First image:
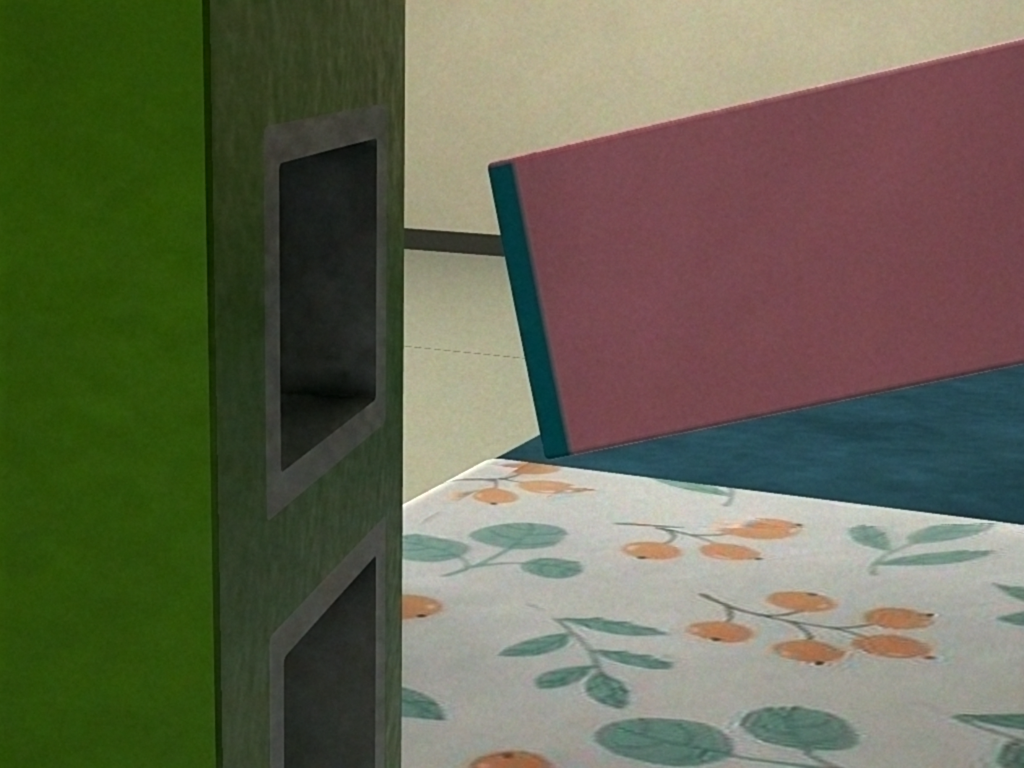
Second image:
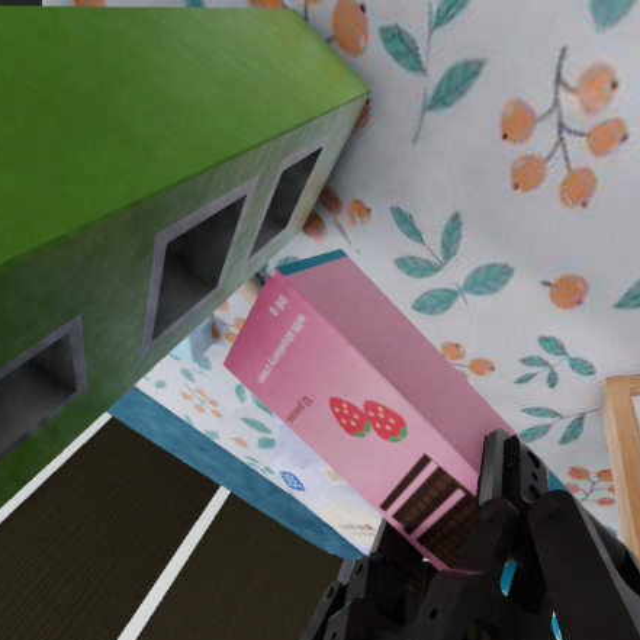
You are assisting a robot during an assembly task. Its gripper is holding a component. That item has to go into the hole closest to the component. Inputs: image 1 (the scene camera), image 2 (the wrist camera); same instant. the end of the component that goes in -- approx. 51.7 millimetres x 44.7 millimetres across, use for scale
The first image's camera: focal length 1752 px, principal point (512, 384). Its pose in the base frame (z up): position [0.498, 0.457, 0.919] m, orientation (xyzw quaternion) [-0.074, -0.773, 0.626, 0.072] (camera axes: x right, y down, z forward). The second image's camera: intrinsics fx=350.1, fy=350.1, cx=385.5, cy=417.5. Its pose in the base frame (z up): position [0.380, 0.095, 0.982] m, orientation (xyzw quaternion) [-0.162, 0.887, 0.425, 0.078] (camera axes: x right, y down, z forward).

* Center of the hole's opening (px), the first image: (332, 293)
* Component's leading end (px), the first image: (542, 309)
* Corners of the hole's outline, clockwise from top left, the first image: (278, 161), (376, 138), (376, 399), (280, 473)
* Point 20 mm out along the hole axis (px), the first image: (456, 299)
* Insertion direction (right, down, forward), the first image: [-0.98, -0.06, 0.18]
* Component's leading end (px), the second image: (280, 305)
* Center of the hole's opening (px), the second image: (197, 270)
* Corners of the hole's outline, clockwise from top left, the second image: (166, 243), (247, 193), (216, 286), (151, 342)
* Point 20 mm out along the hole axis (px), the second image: (244, 303)
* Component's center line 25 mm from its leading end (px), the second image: (325, 350)
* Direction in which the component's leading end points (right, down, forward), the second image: [-0.70, -0.70, -0.11]
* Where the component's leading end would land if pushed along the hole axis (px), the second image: (206, 249)
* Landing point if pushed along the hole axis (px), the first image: (349, 300)
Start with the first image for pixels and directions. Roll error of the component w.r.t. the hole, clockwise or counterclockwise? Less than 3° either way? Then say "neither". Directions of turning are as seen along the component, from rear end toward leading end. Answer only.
Clockwise
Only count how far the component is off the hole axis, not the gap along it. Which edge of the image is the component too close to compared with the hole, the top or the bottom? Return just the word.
bottom
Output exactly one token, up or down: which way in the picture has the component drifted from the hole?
down
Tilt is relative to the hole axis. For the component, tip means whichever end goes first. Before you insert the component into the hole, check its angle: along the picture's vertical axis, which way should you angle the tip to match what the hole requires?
Up
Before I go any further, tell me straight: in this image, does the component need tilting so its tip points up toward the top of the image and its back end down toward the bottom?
Yes
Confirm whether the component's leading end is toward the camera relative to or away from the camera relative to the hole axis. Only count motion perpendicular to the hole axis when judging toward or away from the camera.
Away
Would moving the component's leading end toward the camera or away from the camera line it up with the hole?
Toward
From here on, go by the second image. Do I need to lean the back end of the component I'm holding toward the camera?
No.
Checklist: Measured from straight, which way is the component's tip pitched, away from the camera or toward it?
The tip is pitched 12° away from the camera.
